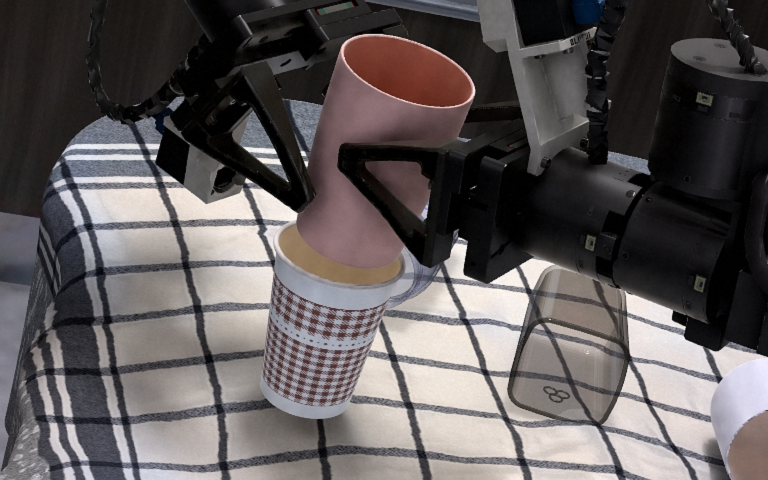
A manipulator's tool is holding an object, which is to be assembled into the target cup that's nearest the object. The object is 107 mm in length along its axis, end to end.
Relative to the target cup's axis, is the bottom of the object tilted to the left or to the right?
left
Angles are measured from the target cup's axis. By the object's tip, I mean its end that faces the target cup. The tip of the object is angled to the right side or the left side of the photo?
It is angled to the left side.
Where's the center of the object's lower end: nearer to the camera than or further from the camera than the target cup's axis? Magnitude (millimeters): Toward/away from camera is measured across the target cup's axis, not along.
1.7 mm further
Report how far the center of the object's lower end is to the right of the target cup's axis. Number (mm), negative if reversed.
2.2
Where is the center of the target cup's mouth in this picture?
(340, 250)
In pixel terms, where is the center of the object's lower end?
(347, 238)
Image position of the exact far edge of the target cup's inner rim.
(347, 222)
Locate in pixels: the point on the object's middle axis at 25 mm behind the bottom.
(361, 200)
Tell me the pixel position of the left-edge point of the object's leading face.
(296, 221)
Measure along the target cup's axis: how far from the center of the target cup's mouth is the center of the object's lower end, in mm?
7.5 mm
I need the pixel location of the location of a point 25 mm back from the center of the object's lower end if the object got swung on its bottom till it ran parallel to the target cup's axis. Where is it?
(357, 198)
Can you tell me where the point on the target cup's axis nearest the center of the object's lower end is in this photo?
(343, 238)
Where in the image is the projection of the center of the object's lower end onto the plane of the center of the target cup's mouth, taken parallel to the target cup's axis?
(344, 250)
